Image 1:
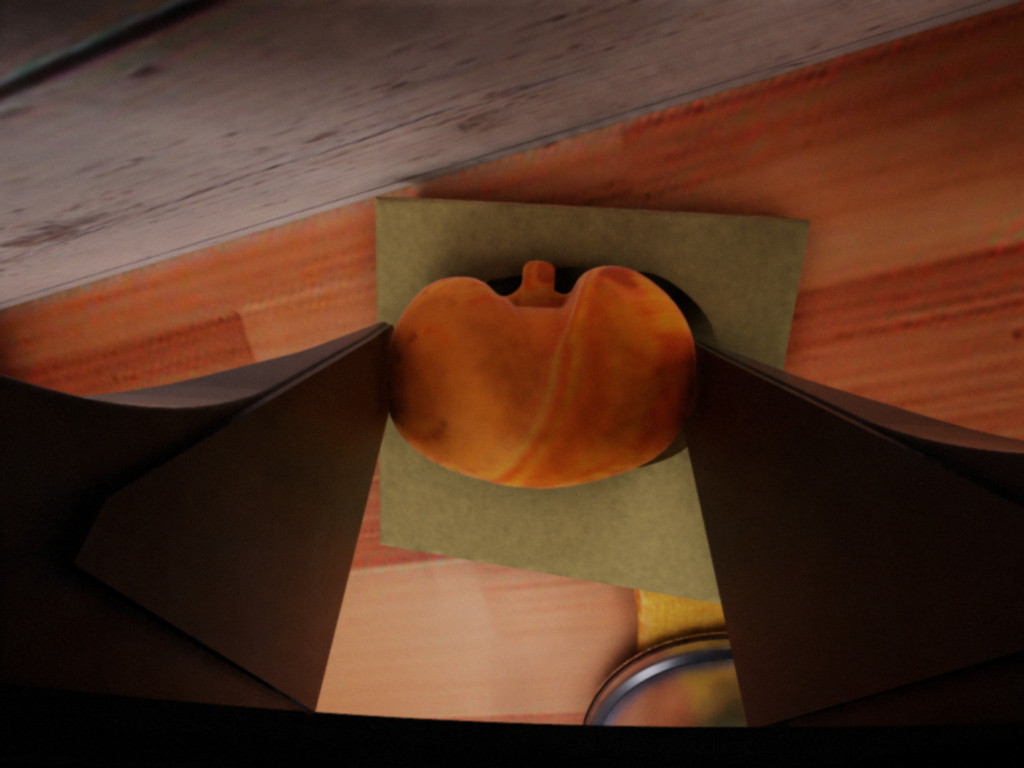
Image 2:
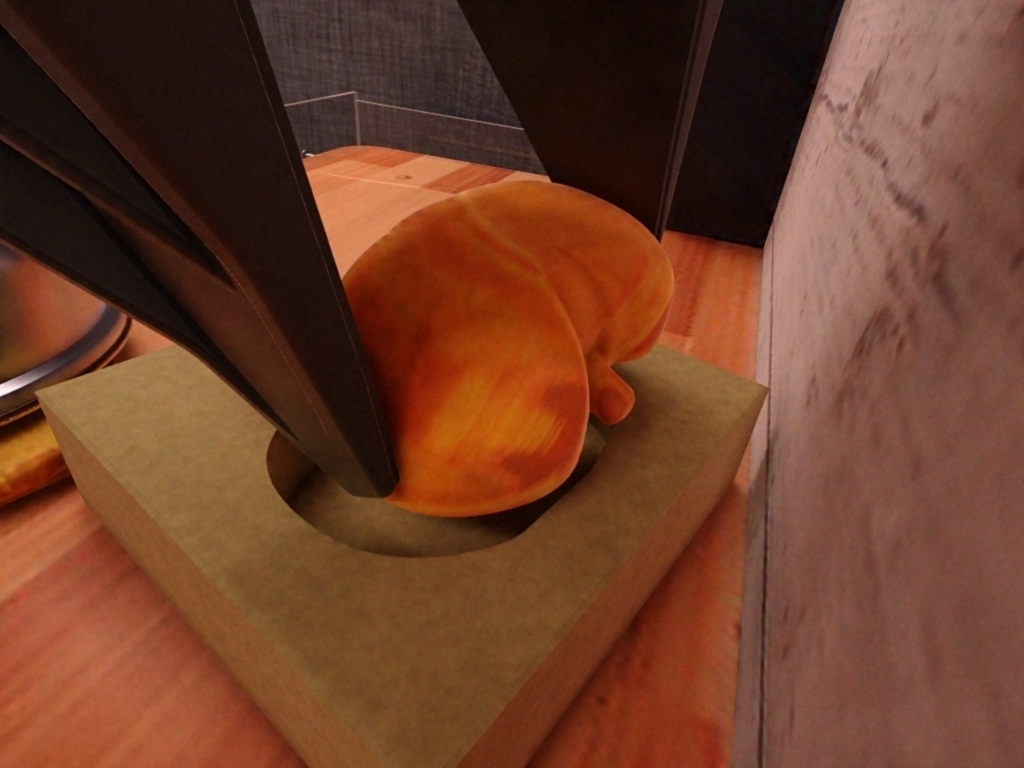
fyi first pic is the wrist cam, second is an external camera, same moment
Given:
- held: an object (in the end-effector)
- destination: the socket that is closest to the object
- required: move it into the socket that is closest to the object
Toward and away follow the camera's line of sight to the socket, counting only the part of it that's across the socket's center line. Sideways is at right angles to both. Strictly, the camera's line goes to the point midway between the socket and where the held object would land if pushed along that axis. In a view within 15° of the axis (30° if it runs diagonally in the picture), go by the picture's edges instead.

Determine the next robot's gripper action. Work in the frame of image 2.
Swing the object's rear end 5° to the right and 13° further from the camera, pivoting on its leading end. Move the object 5.9 mm to the left and 3.4 mm nearer to the camera. Then push it straight in.

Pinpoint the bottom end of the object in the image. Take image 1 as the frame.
(537, 372)

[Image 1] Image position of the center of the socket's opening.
(571, 375)

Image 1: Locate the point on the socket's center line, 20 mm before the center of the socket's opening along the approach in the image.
(557, 401)

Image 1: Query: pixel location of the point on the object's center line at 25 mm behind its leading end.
(545, 401)

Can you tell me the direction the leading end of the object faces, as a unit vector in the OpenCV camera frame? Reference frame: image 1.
[-0.01, -0.23, 0.97]

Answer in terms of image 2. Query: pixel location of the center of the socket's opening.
(462, 409)

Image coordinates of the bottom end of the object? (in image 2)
(499, 357)

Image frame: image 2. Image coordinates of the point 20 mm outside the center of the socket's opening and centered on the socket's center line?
(466, 304)

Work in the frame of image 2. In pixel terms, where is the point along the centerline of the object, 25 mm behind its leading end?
(494, 226)

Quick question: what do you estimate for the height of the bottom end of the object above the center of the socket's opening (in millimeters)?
8.9 mm

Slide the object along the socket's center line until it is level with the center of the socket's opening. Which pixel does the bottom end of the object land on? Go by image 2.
(496, 400)

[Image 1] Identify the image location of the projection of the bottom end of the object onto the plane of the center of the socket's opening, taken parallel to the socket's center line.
(544, 362)

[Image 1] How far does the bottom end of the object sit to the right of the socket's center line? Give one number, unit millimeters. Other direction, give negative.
-6.7

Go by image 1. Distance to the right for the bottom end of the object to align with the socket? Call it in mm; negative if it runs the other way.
+6.7
